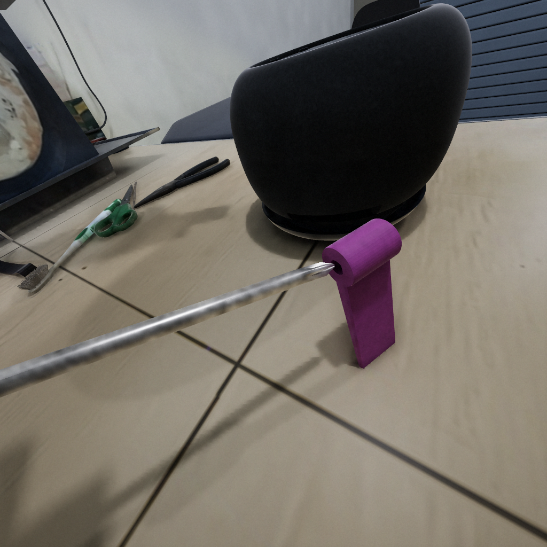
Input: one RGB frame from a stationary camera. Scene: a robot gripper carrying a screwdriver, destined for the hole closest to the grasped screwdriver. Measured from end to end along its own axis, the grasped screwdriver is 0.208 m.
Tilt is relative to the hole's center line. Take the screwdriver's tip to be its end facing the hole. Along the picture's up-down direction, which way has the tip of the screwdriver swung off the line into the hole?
Downward
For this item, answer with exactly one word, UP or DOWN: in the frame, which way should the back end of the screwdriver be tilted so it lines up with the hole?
DOWN
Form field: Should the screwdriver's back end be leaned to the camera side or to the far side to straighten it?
The back end should be leaned 11° to the far side.
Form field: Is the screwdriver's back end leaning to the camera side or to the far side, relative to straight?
The back end leans 11° to the camera side.
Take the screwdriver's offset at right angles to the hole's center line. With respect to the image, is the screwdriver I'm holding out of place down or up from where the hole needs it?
up
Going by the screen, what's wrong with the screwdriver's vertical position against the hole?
It's high
